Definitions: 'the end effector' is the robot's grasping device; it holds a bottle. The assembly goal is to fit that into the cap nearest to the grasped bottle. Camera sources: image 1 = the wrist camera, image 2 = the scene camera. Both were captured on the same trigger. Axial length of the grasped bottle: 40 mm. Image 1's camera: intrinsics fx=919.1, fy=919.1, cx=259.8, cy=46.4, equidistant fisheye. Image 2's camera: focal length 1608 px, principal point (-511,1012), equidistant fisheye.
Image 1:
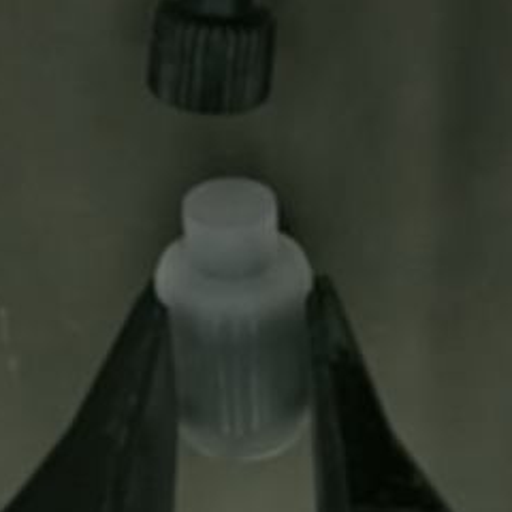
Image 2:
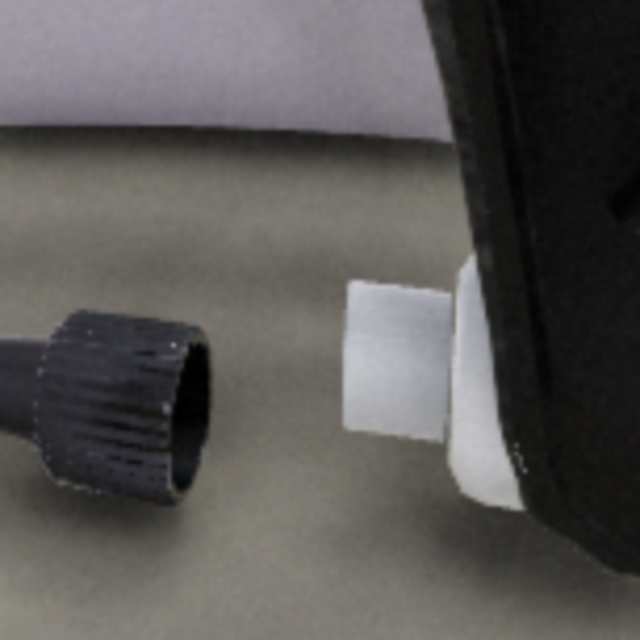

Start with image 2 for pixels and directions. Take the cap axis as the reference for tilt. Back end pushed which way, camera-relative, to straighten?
Toward the camera.
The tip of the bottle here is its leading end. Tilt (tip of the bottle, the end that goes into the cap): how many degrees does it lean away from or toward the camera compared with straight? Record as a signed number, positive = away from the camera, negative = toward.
-6°
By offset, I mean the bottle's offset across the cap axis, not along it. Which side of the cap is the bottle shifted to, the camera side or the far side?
The camera side, 1.0 mm.
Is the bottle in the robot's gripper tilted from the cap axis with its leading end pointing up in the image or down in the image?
down
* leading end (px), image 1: (229,202)
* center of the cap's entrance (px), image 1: (208,89)
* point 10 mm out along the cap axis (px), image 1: (201,157)
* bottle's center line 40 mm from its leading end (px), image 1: (241,417)
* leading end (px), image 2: (347,354)
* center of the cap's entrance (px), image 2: (190,417)
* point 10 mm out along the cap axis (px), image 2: (306,440)
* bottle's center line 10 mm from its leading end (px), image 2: (469,370)
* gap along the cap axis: 12.5 mm
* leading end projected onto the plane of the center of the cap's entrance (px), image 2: (198,327)
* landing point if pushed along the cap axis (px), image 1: (238,116)
